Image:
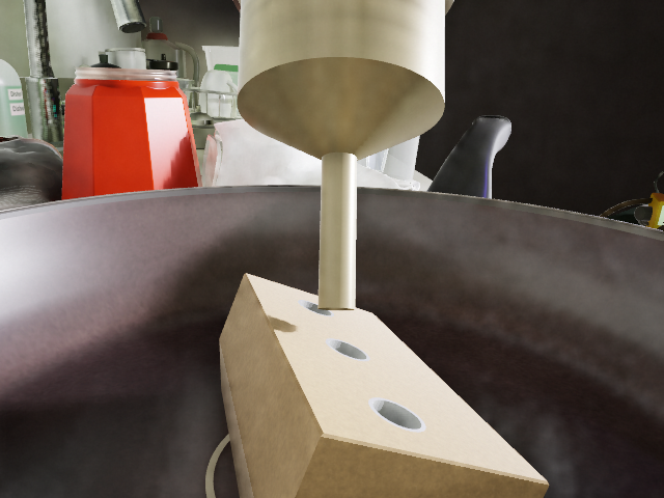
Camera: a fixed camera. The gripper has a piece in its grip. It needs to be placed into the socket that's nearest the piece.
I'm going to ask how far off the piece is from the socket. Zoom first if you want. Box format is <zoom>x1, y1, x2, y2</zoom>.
<zoom>240, 160, 510, 430</zoom>
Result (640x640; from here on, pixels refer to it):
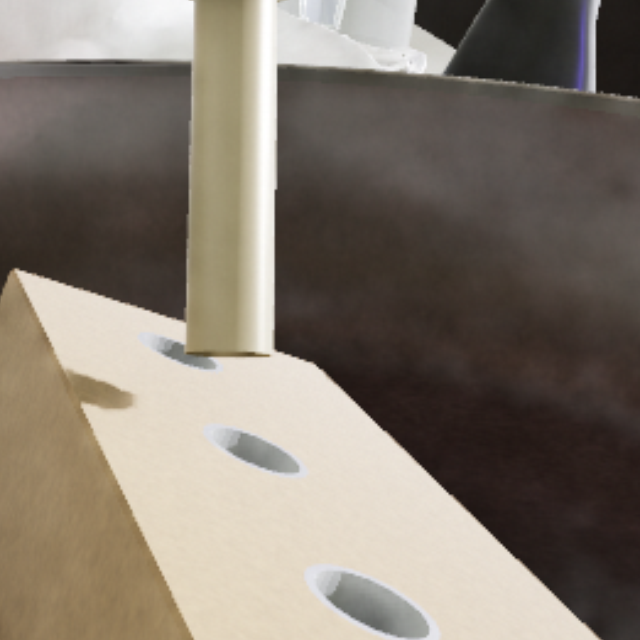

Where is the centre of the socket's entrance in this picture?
(255, 450)

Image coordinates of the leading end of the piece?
(228, 354)

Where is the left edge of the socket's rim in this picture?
(210, 431)

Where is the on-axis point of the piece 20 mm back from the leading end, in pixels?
(232, 182)

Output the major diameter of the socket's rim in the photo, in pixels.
97

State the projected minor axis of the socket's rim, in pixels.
27

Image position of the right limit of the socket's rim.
(300, 469)

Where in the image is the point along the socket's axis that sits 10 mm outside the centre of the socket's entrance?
(288, 370)

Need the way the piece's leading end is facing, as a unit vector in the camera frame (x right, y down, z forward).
[-0.02, 0.98, -0.19]

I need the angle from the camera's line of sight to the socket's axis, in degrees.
74.1

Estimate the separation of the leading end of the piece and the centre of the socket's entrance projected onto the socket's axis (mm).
8.9

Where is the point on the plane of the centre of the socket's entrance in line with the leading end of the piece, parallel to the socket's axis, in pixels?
(200, 424)

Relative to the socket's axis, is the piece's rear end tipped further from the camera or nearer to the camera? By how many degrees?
16.5° further

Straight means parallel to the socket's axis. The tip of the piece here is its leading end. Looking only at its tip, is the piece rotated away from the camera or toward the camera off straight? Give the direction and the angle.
Toward the camera, 16.5°

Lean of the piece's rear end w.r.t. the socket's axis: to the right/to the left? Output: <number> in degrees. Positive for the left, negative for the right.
21.6

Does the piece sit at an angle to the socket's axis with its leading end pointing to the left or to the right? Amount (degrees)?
21.6° right

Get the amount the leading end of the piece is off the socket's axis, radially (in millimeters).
6.9
